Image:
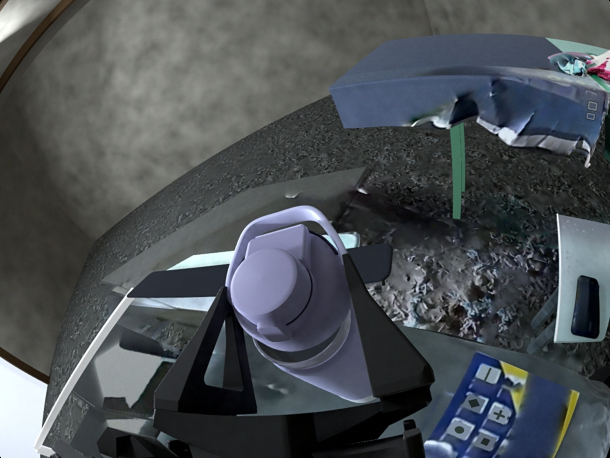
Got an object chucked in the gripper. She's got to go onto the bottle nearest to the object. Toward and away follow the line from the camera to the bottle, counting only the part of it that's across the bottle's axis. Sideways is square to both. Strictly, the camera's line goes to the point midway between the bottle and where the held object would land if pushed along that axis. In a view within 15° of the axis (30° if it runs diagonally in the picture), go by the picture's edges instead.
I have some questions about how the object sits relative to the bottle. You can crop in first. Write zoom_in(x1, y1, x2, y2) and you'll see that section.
zoom_in(150, 170, 390, 410)
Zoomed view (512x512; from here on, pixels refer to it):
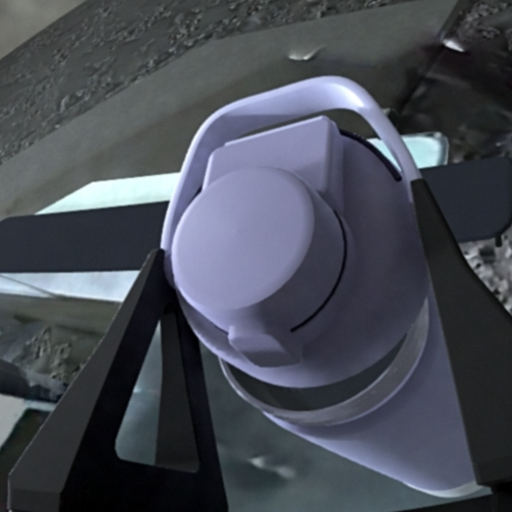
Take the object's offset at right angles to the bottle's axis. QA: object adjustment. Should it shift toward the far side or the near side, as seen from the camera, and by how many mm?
Near side, 5.7 mm
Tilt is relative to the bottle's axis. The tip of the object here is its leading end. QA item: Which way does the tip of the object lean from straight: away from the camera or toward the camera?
The tip leans 5° away from the camera.
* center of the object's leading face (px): (313, 268)
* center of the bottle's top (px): (310, 309)
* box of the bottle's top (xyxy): [215, 216, 420, 418]
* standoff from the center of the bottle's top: 6.0 mm
